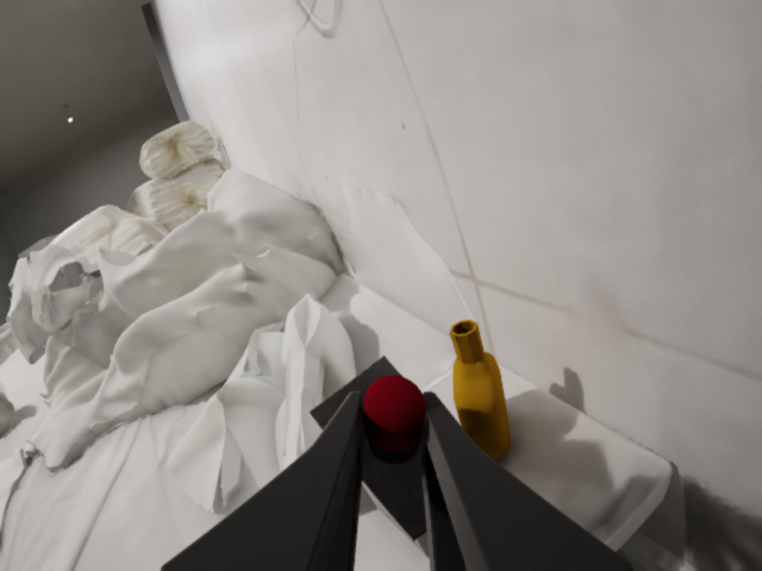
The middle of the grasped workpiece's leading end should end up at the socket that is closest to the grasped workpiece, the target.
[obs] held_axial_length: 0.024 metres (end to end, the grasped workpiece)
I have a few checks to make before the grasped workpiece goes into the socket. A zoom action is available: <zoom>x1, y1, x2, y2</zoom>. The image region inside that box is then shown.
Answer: <zoom>320, 350, 440, 470</zoom>
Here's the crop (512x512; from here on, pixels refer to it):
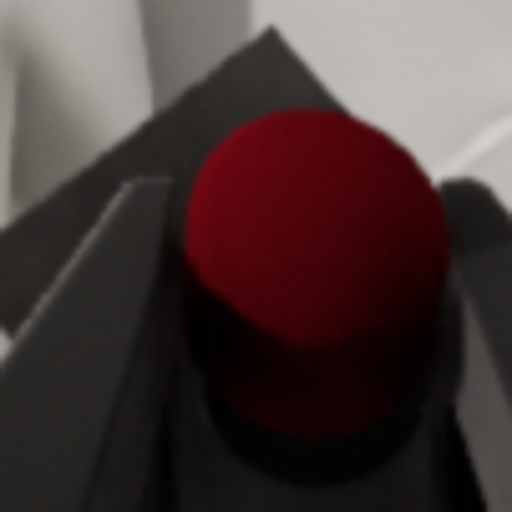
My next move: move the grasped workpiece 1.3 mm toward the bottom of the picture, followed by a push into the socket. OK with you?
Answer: Not yet. Tilt the grasped workpiece's tail end 8 degrees to the left and 3 degrees toward the bottom of the picture, pivoting on its leading end. Then make that move, and guide it straight in.
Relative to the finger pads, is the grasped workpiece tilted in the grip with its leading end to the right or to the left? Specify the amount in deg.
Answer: 5 degrees left
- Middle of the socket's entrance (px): [307, 370]
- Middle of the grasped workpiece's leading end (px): [306, 317]
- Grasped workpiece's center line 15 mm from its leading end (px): [331, 264]
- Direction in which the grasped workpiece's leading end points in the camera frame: [-0.08, 0.55, 0.83]
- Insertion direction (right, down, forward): [0.06, 0.50, 0.86]
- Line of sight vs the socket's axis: 8 degrees
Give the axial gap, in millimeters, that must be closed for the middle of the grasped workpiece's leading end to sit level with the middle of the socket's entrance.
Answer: Unclear when looking along the axis: about 13 to 27 mm. A look from the side would settle it.
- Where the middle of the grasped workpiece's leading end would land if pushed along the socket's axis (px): [313, 354]
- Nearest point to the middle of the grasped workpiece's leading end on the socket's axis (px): [299, 335]
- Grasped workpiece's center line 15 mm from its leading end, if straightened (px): [298, 275]
